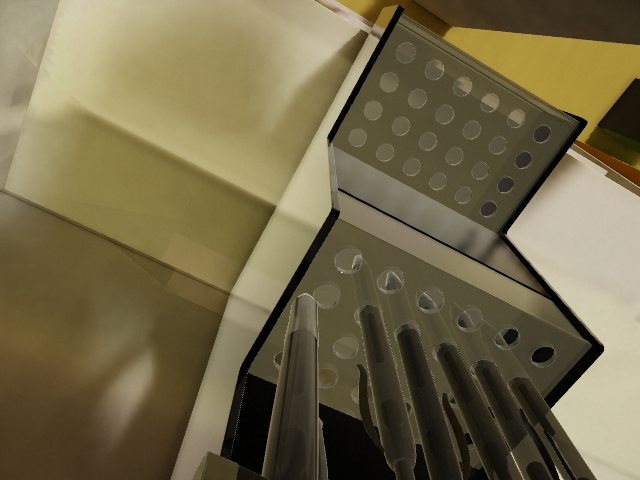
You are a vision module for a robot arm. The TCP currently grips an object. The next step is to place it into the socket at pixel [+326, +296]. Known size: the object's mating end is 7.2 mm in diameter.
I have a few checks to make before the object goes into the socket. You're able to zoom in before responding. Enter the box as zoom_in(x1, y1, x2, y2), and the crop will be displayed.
zoom_in(250, 260, 350, 360)
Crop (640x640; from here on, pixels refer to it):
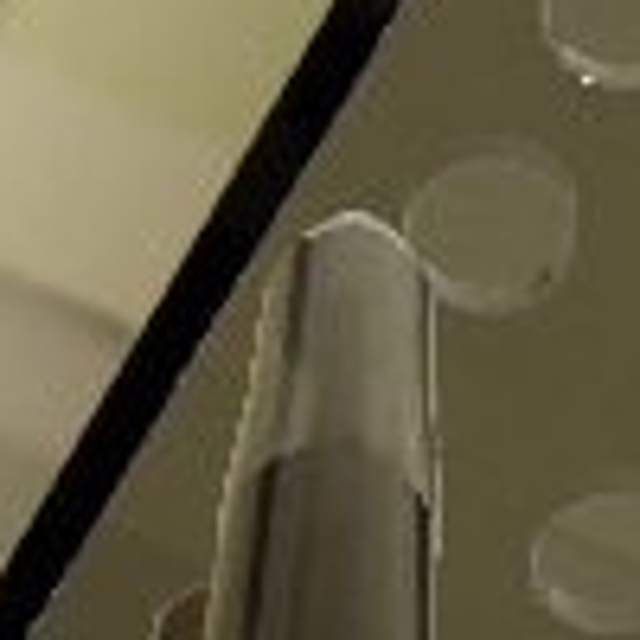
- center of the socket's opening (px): x=490, y=236
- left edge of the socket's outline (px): x=408, y=233
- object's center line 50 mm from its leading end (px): x=331, y=511
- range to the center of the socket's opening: 21.5 cm
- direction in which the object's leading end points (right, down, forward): [0.00, -0.17, 0.99]
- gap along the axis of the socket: 4 mm
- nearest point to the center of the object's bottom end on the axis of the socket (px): x=490, y=267
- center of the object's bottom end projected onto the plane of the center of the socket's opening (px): x=357, y=203

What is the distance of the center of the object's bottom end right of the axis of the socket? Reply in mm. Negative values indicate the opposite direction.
-9

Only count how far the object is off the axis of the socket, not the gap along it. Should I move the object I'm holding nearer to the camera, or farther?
I should move it farther.

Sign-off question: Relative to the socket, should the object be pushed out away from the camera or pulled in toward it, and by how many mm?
Out away from the camera, 2 mm

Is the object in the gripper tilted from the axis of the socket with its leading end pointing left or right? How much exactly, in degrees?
0°

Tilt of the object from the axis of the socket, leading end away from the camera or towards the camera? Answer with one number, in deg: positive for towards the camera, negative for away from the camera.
-15

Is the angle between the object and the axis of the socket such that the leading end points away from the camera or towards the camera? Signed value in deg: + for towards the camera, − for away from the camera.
-15
